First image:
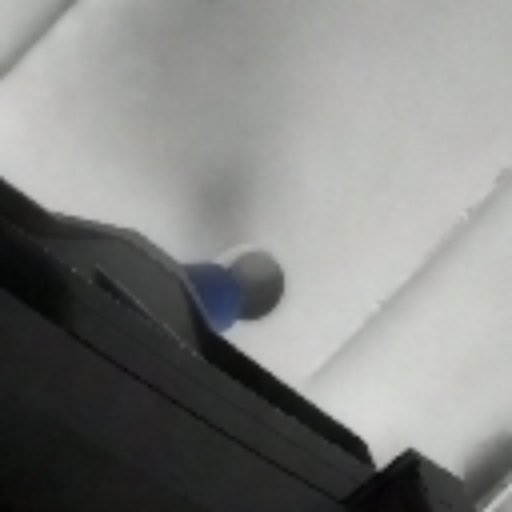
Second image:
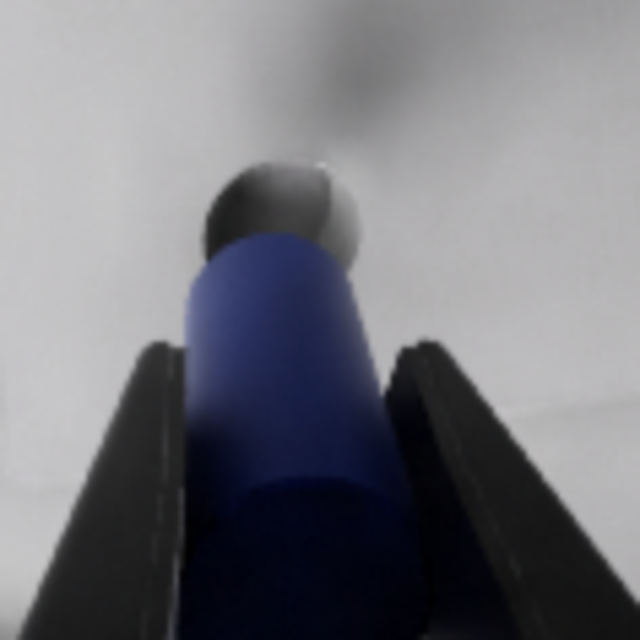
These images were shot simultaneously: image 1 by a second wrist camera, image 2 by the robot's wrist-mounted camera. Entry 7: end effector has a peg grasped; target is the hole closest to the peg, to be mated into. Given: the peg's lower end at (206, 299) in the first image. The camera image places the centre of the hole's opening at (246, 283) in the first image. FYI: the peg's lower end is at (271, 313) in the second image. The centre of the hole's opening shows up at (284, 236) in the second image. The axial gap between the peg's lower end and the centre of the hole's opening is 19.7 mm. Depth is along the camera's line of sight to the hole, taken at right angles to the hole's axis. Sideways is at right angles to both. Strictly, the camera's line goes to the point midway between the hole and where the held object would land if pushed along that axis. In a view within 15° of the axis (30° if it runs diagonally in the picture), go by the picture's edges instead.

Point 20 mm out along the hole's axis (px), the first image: (223, 279)
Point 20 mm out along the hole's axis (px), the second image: (329, 302)
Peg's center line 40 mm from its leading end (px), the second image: (296, 527)
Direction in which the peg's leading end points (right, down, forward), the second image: [-0.15, -0.19, 0.97]
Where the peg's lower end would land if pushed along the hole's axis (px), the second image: (233, 245)
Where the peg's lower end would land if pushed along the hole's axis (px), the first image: (230, 301)
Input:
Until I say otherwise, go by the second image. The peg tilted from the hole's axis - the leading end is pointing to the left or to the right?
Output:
Right
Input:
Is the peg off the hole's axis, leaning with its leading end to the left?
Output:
No
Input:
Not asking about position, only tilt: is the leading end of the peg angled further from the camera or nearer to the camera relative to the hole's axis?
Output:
Further
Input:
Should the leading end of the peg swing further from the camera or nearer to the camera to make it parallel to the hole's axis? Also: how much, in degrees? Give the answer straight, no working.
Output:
Nearer, 5.8°
